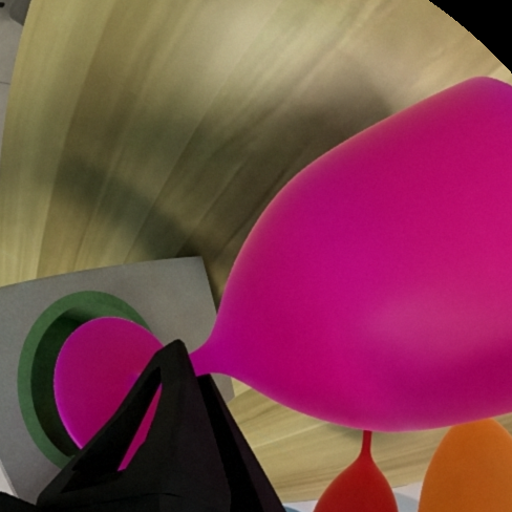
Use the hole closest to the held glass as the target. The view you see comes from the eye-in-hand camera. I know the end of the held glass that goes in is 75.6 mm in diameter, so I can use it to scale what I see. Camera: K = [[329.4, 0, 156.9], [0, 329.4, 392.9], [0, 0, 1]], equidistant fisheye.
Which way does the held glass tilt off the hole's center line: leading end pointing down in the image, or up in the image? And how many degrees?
12.7° down

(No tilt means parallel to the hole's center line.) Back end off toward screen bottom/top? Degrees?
Toward screen top, 12.7°
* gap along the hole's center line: 10.6 mm
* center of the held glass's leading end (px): (126,392)
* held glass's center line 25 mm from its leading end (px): (161,377)
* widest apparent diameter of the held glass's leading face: 158 px
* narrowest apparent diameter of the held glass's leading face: 124 px
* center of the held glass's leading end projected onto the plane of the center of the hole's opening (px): (112,392)

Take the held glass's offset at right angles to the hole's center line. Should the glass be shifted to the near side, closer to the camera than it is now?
Yes

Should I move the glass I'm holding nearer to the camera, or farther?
I should move it nearer.

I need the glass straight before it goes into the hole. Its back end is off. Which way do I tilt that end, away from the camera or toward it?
Away from the camera.
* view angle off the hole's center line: 39.4°
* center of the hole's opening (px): (104,383)
